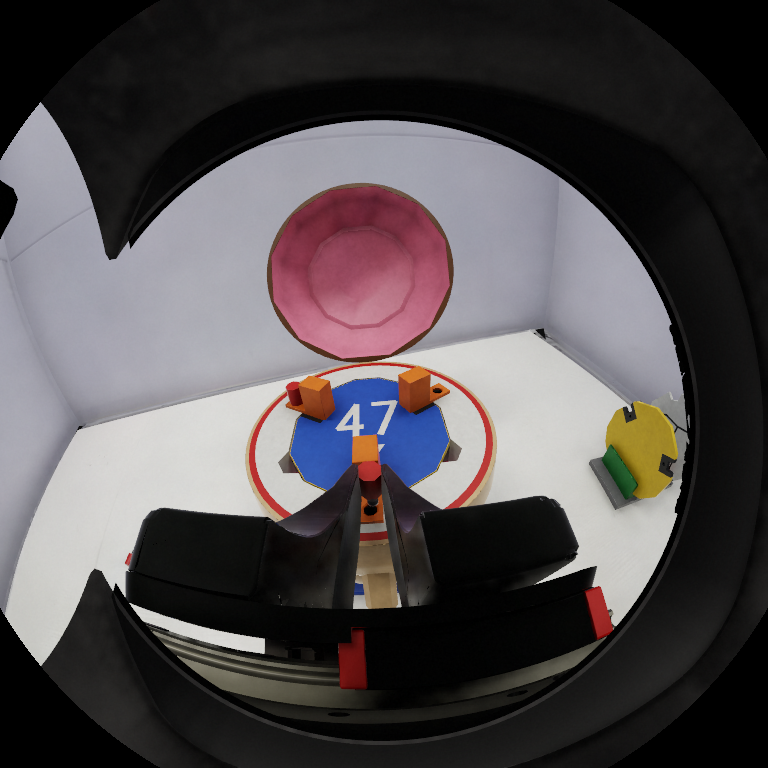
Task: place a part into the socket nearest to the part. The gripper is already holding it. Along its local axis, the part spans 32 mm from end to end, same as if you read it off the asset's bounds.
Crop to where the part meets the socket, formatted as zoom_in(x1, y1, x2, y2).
zoom_in(320, 440, 420, 540)
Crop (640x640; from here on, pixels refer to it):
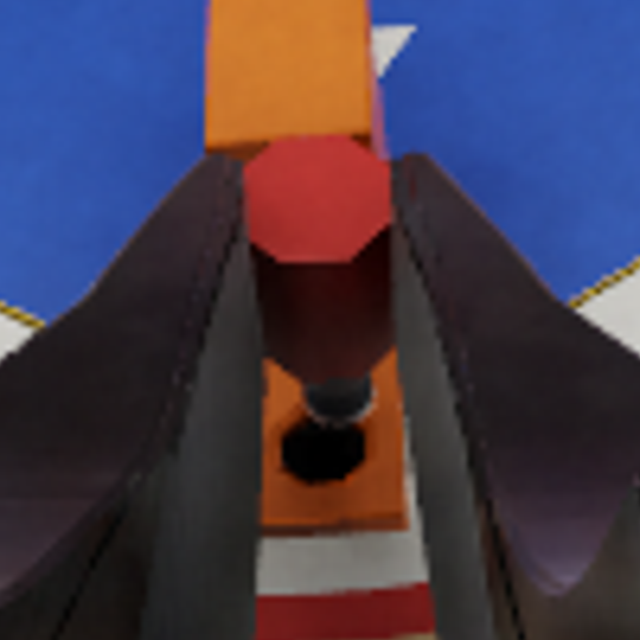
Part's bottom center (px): (341, 416)
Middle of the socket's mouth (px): (321, 443)
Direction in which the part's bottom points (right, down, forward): [0.04, 0.81, 0.59]
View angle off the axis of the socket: 32°
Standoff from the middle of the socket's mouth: 5 mm
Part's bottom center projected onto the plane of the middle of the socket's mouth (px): (346, 445)

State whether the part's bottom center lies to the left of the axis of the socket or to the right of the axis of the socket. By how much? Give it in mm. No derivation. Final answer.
Right, 2 mm

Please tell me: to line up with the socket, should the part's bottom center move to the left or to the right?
Left

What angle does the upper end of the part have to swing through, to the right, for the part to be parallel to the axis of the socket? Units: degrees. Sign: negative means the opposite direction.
-1
